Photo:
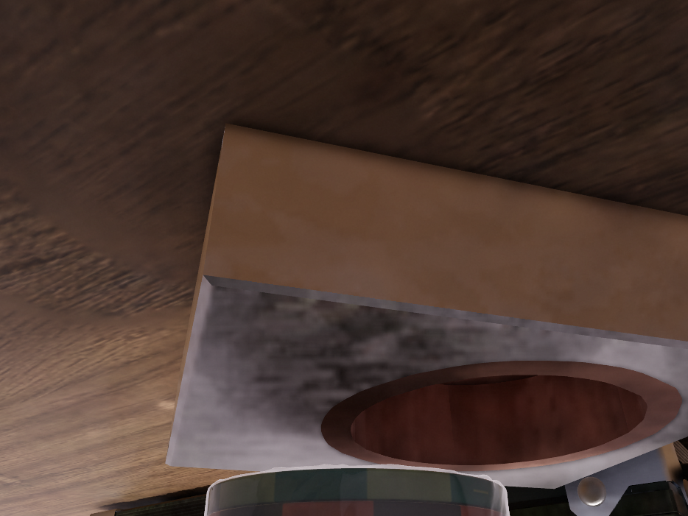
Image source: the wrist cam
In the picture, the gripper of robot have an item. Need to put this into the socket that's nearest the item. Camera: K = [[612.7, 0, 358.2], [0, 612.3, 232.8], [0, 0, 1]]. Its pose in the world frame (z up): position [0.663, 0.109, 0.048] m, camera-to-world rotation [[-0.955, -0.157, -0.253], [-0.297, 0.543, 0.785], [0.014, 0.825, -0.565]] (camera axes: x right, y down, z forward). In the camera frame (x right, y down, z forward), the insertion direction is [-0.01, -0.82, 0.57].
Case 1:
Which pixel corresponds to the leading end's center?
(357, 487)
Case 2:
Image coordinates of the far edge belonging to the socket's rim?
(485, 465)
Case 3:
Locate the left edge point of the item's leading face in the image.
(213, 490)
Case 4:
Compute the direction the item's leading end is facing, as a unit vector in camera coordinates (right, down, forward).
[0.00, -0.86, 0.51]
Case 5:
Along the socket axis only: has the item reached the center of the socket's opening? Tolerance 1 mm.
No
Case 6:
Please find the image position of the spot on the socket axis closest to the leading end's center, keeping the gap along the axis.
(502, 489)
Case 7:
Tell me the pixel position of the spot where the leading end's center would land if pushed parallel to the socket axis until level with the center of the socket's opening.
(356, 425)
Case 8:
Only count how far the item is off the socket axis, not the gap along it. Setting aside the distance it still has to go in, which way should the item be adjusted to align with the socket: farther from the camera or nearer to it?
Farther
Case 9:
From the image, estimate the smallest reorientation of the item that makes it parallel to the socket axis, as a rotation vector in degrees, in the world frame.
[4, 1, 0]
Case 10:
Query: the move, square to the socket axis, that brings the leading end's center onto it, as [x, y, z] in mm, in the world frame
[-20.8, -3.7, 0.0]
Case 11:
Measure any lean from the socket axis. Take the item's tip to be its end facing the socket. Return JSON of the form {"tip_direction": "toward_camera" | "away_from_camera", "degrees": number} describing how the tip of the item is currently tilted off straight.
{"tip_direction": "toward_camera", "degrees": 4}
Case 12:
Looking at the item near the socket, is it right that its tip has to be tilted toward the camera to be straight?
No
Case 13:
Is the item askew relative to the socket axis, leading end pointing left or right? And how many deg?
Right, 1 deg
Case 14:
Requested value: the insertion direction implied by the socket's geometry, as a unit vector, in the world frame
[0.00, 0.00, -1.00]
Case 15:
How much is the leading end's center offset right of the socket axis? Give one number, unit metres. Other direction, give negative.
-0.0206
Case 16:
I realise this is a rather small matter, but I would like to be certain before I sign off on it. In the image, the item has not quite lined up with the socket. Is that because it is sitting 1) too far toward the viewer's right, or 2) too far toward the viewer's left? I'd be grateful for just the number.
2
